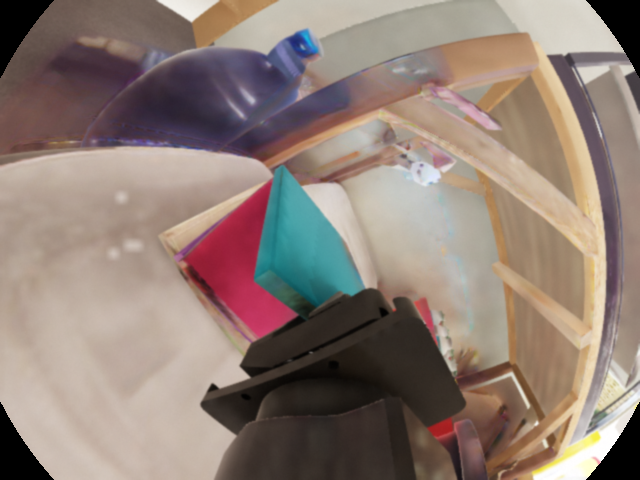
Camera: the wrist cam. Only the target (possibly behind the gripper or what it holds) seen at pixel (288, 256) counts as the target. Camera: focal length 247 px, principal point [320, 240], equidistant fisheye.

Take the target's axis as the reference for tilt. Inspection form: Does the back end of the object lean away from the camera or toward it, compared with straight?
The back end leans 6° away from the camera.

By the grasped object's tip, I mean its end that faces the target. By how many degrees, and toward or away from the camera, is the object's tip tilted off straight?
6 degrees, toward the camera.

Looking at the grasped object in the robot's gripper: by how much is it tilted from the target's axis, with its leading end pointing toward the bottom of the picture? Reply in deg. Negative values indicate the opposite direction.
14

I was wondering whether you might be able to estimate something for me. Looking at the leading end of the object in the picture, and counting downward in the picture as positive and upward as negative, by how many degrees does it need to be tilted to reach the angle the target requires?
-14°

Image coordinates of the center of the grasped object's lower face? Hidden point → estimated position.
[320, 256]

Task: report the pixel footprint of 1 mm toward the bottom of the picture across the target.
1.0

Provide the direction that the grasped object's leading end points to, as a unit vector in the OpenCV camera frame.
[-0.82, 0.53, 0.20]

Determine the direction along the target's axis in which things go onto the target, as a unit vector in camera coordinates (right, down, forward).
[-0.89, 0.31, 0.32]

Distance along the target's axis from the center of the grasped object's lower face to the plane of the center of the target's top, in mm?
33.0 mm

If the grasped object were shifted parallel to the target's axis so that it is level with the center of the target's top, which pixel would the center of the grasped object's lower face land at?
[291, 265]
